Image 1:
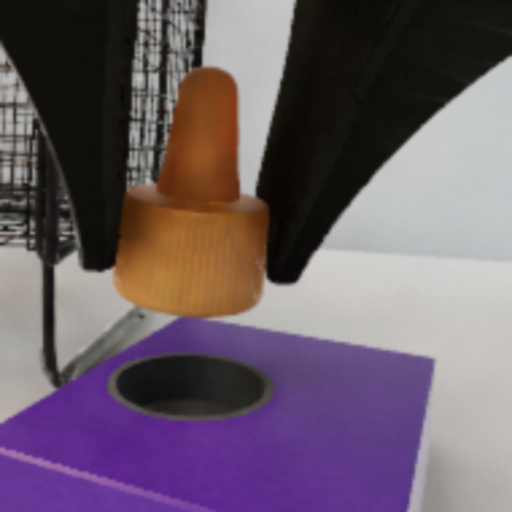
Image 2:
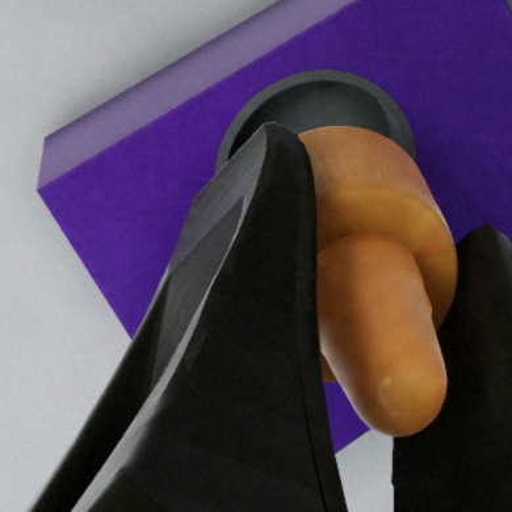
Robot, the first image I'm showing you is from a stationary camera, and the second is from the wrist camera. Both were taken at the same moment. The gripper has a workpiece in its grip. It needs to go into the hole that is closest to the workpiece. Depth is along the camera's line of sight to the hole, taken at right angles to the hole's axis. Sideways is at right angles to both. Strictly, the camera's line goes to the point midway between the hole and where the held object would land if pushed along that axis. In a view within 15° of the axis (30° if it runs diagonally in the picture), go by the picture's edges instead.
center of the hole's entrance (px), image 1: (190, 382)
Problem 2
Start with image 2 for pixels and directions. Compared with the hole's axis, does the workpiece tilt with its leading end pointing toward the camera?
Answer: yes
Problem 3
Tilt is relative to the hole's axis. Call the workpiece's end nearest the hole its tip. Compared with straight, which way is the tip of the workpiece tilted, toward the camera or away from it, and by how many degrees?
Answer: Toward the camera, 5°
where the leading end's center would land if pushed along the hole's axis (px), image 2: (305, 174)
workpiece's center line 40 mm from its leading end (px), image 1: (208, 97)
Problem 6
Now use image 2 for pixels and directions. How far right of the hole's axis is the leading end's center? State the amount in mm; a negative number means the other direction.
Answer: -2
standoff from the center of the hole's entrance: 21 mm
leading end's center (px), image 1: (187, 288)
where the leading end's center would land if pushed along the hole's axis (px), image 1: (183, 385)
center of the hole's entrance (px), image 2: (318, 171)
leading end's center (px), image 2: (329, 219)
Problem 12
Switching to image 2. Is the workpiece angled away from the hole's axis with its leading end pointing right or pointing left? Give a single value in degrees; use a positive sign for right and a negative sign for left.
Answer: 3
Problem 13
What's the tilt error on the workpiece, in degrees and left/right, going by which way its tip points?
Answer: 3° right
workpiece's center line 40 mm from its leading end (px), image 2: (396, 378)
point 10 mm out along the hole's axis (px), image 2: (330, 191)
